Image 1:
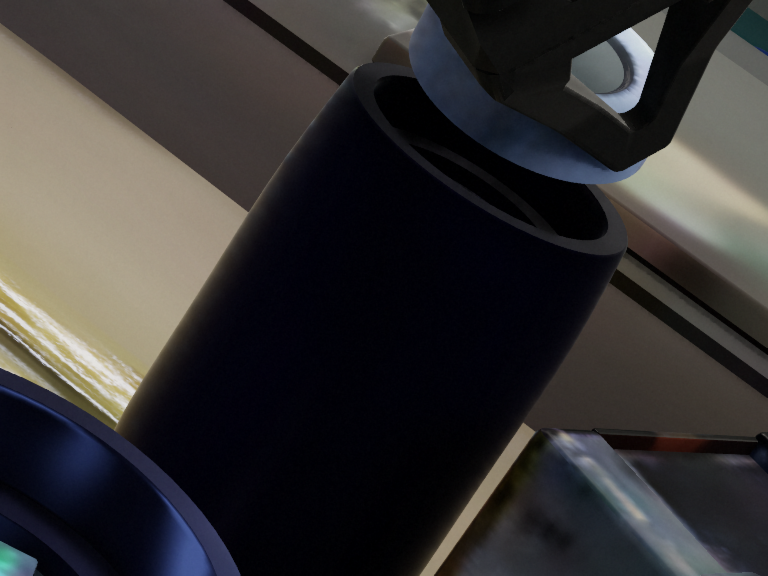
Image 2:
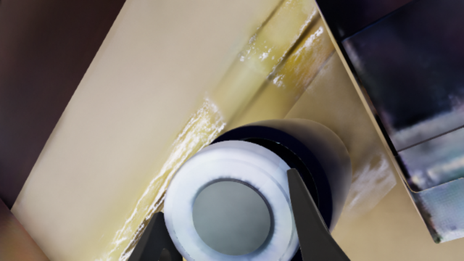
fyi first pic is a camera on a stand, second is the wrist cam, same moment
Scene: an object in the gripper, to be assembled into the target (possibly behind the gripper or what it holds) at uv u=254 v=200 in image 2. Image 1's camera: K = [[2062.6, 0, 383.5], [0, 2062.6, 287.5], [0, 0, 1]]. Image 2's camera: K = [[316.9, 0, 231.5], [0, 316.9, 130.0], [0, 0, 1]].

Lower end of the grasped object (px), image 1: (529, 95)
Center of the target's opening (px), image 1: (491, 155)
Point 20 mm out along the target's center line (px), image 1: (538, 83)
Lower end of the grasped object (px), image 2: (236, 204)
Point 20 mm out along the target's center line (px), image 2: (239, 210)
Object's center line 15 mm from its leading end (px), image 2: (229, 219)
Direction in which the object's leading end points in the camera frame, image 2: [0.21, -0.19, 0.96]
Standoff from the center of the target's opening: 16 mm
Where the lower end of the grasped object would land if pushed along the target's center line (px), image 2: (248, 197)
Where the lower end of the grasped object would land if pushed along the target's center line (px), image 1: (492, 151)

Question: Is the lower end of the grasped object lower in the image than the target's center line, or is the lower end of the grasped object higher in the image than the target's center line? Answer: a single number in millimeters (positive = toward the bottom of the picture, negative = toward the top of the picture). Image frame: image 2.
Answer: -1

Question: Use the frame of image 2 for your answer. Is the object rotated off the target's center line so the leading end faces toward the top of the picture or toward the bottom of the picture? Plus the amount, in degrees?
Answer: Up, 9 degrees
